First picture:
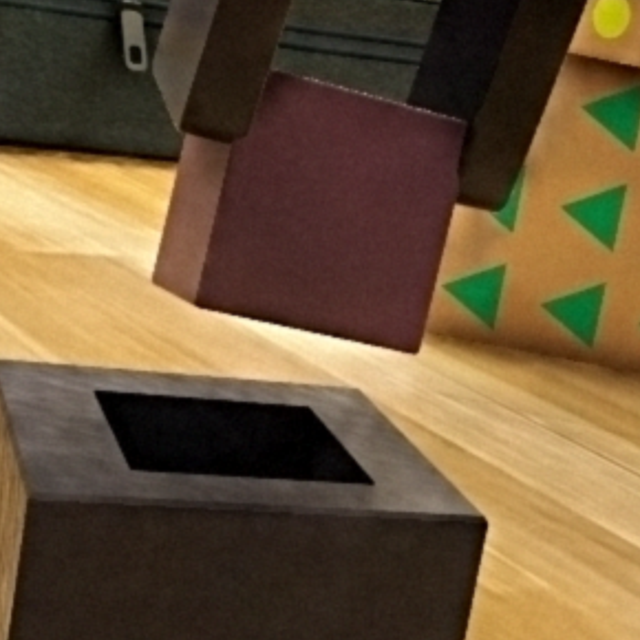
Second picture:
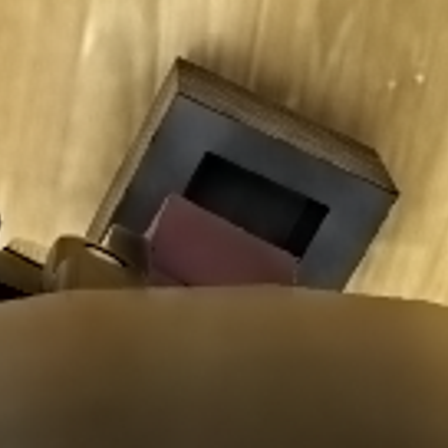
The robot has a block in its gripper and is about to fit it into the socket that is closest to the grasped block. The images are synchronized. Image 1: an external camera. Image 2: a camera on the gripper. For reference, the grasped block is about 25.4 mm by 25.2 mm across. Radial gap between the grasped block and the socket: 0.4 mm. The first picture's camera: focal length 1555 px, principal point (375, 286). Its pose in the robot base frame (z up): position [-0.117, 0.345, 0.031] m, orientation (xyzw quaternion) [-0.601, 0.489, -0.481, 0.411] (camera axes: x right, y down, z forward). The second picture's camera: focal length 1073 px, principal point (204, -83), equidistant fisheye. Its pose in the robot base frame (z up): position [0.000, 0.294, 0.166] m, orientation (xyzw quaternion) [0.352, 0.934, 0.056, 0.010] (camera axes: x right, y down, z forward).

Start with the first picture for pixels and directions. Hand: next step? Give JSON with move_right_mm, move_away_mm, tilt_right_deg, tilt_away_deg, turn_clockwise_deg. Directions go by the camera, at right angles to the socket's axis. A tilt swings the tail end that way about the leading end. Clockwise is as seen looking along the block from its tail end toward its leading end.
{"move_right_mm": -3.4, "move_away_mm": -6.5, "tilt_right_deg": -4, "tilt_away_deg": -10, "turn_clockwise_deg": -1}
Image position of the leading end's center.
(278, 318)
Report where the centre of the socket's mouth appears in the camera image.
(228, 435)
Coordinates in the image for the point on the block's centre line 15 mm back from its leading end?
(309, 188)
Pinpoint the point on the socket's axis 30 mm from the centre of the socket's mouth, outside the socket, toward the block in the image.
(273, 168)
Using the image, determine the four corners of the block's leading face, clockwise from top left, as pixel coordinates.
(149, 283), (349, 327), (420, 356), (194, 307)
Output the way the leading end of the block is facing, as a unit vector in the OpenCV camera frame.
[-0.23, 0.97, 0.02]
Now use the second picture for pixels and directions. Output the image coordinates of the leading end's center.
(202, 276)
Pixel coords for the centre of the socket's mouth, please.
(237, 236)
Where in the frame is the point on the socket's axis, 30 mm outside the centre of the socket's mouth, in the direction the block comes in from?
(246, 309)
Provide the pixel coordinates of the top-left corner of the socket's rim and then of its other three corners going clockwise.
(206, 150), (331, 207), (266, 317), (144, 264)
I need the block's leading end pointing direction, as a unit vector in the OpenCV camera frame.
[0.14, -0.19, 0.97]
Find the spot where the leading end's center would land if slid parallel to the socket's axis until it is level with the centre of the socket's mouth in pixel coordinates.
(200, 248)
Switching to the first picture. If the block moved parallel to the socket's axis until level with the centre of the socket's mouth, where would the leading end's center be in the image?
(261, 423)
